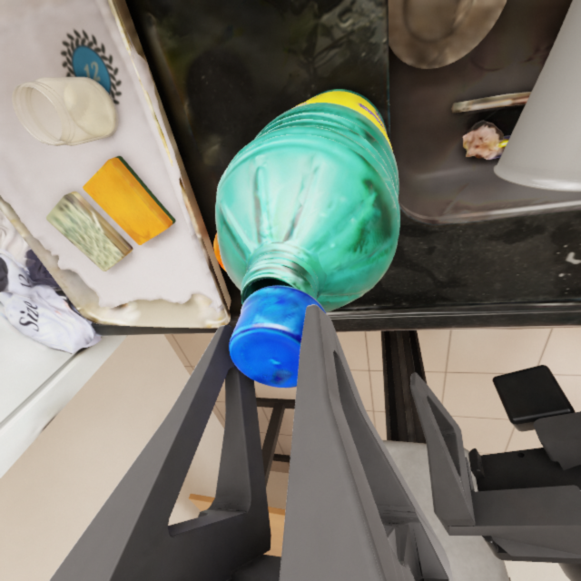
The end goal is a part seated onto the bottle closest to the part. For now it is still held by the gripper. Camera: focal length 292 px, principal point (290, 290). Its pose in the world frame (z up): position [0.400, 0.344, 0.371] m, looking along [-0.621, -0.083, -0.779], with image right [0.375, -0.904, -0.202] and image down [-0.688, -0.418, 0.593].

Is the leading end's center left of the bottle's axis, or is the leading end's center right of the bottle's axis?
Right
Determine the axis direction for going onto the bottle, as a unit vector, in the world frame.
[0.00, 0.00, -1.00]
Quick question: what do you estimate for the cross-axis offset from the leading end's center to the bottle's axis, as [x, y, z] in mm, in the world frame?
[3.5, 6.5, 0.0]
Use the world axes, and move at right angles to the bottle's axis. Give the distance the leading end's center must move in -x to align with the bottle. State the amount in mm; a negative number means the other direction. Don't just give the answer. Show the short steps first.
Move right ≈ -6.0 mm, along [0.12, -0.99, 0.00]
Move away from the camera ≈ -4.2 mm, along [-0.99, -0.12, 0.00]
x: -6.0 × 0.12 + -4.2 × -0.99 = 3.4 mm
Final answer: -3.4
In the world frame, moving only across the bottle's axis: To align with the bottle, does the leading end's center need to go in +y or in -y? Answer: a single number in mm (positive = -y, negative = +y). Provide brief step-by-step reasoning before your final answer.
Move right ≈ -6.0 mm, along [0.12, -0.99, 0.00]
Move away from the camera ≈ -4.2 mm, along [-0.99, -0.12, 0.00]
y: -6.0 × -0.99 + -4.2 × -0.12 = 6.4 mm
Final answer: -6.4
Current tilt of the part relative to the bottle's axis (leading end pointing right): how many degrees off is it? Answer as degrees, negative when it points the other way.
-1
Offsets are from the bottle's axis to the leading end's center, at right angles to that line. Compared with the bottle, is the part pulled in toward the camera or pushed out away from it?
Pushed out
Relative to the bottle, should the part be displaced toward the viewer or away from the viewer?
Toward the viewer
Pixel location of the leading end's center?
(285, 320)
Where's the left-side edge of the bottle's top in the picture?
(240, 293)
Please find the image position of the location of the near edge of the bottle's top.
(282, 278)
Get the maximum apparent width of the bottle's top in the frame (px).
70 px
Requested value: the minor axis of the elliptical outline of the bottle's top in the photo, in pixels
52 px
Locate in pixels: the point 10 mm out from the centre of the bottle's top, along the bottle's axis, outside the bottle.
(267, 322)
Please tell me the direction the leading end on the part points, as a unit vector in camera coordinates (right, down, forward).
[0.19, -0.59, 0.78]
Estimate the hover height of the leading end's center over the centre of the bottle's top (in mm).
1.7 mm
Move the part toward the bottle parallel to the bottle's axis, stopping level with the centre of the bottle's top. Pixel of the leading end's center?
(285, 317)
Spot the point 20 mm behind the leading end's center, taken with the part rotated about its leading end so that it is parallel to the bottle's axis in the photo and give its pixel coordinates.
(272, 360)
